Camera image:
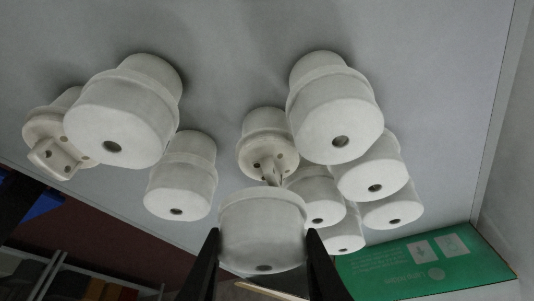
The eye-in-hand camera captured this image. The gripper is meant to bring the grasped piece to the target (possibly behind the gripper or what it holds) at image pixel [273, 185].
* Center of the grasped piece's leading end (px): (262, 211)
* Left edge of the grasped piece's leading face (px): (219, 212)
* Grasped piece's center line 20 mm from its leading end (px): (263, 245)
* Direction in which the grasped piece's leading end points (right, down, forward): [-0.03, -0.72, 0.69]
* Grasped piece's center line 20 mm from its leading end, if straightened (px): (263, 245)
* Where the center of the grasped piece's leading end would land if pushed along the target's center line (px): (262, 185)
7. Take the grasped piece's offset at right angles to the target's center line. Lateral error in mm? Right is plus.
-7.3 mm
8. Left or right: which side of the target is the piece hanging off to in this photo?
left
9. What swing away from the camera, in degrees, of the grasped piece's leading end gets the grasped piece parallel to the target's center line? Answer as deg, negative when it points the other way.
1
